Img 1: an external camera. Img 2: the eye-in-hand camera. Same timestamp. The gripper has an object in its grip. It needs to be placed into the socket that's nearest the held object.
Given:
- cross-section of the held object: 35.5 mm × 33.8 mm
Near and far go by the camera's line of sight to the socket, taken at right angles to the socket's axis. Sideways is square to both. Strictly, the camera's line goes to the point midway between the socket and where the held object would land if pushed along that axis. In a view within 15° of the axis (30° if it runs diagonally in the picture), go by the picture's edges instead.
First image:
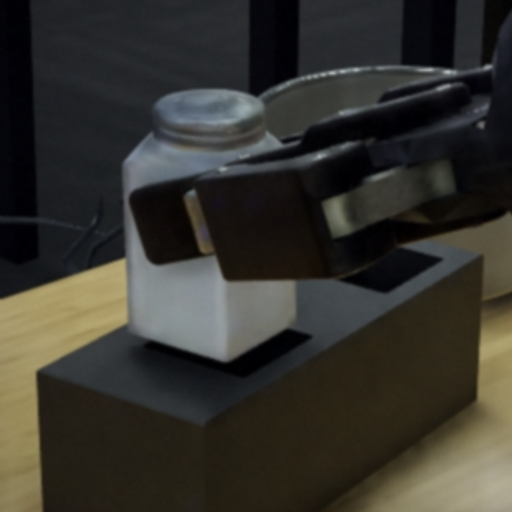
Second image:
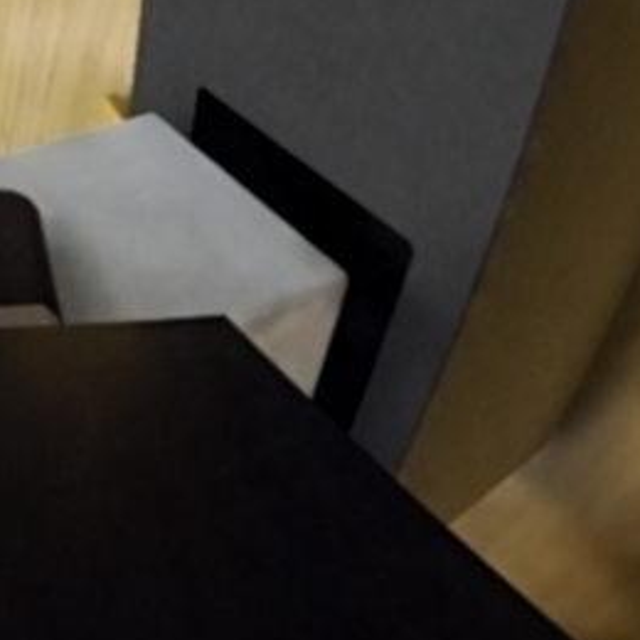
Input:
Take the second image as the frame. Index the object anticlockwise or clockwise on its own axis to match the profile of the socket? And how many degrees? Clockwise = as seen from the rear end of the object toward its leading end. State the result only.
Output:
0 degrees
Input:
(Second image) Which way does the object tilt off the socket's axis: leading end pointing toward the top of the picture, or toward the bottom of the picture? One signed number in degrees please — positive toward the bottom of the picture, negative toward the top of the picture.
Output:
0
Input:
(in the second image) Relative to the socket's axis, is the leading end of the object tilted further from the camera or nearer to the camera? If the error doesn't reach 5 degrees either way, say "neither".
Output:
neither
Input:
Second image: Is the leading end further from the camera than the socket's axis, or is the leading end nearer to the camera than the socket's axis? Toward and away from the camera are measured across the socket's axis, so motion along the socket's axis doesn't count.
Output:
further
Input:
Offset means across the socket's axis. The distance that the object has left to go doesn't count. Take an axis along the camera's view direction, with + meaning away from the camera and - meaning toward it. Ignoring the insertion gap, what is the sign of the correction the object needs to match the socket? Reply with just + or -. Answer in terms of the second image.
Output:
-
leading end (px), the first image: (212, 328)
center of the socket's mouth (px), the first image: (228, 341)
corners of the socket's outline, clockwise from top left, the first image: (141, 346), (214, 306), (315, 336), (244, 378)
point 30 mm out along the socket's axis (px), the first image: (228, 244)
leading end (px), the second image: (221, 293)
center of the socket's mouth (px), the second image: (270, 273)
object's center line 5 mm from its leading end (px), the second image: (188, 307)
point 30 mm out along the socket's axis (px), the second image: (54, 363)
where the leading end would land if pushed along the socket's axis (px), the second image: (250, 281)
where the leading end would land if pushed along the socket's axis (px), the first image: (212, 342)
